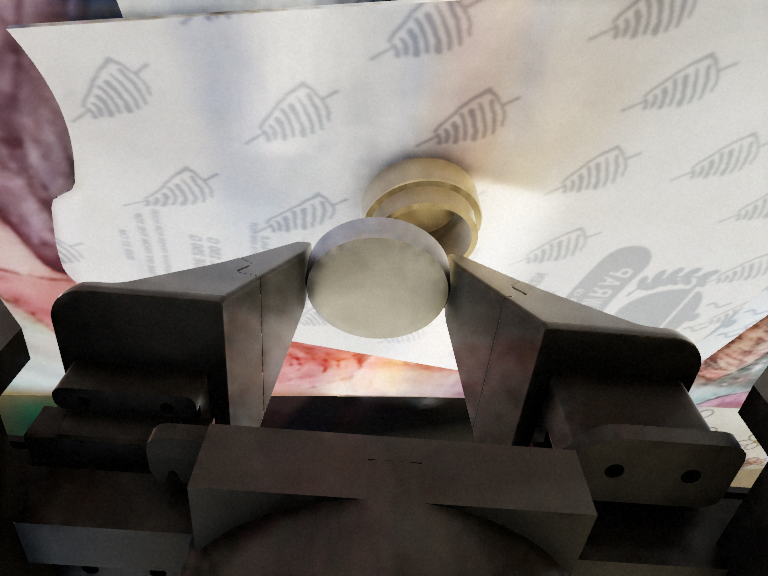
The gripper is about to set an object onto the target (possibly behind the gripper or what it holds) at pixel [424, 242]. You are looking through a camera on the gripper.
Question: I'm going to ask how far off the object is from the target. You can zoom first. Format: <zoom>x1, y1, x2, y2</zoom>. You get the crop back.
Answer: <zoom>230, 30, 550, 350</zoom>
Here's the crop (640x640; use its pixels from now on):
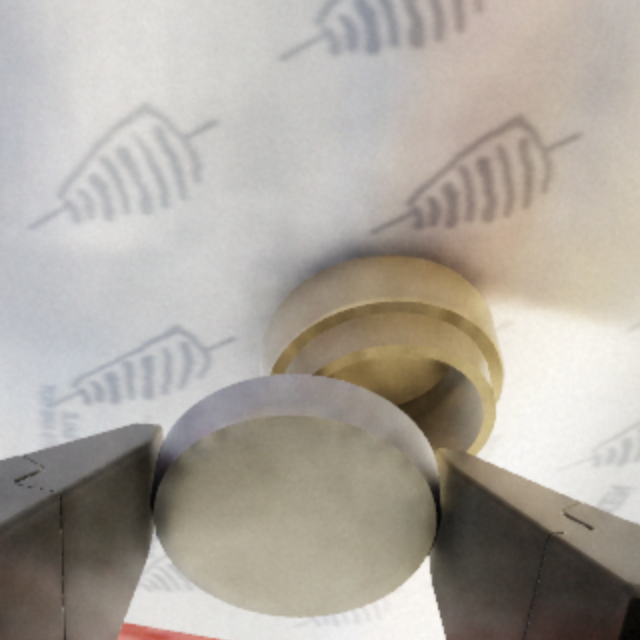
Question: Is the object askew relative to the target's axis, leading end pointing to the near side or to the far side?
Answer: far side
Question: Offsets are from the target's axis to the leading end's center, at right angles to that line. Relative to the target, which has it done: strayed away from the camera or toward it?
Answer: toward
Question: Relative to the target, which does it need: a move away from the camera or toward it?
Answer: away
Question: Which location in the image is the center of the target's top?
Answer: (389, 425)
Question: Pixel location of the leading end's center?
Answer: (297, 484)
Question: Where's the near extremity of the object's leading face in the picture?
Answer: (279, 371)
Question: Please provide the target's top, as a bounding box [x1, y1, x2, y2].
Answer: [281, 344, 496, 495]
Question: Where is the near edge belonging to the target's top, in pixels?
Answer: (382, 345)
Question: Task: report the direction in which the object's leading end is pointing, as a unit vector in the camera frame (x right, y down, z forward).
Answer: [0.03, -0.70, 0.72]
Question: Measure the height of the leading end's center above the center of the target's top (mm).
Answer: 18.9 mm
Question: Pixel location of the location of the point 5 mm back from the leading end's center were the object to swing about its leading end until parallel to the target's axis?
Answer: (299, 511)
